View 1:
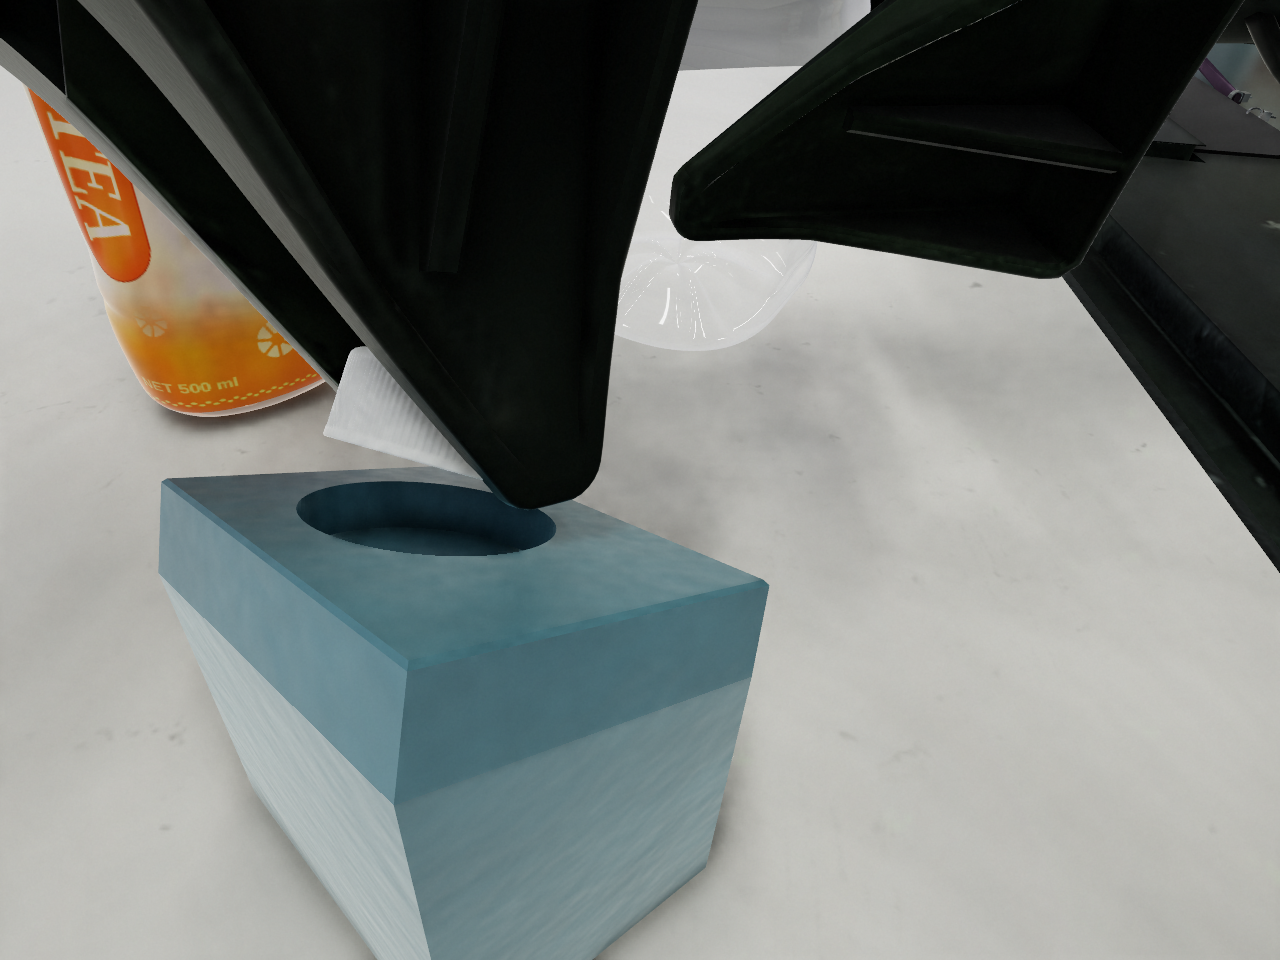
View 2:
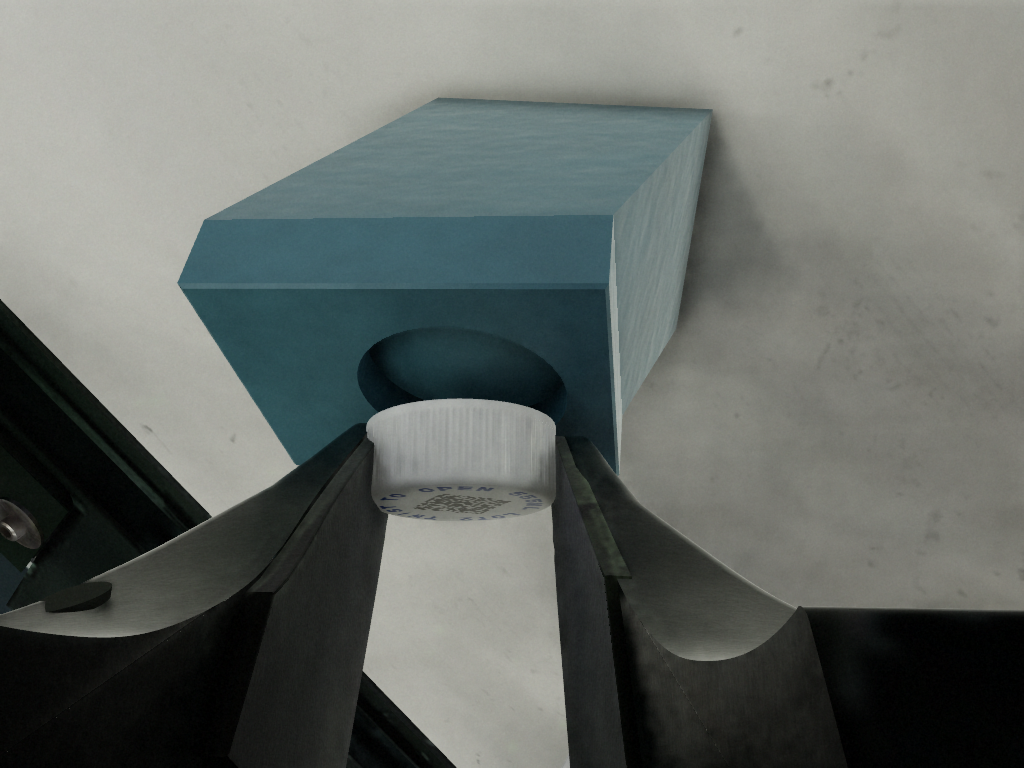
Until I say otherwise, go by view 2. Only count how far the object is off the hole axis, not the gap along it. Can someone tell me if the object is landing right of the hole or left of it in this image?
It's landing right of it.
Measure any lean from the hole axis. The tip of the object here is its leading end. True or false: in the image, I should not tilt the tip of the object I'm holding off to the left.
True
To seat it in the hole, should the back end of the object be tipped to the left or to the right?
left
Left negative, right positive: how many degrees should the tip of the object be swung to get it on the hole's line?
9°
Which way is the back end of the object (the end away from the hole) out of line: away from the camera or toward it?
Away from the camera
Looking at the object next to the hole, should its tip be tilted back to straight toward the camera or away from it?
Its tip should be tilted back away from the camera.
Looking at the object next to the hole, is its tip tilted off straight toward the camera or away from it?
Its tip is tilted off toward the camera.
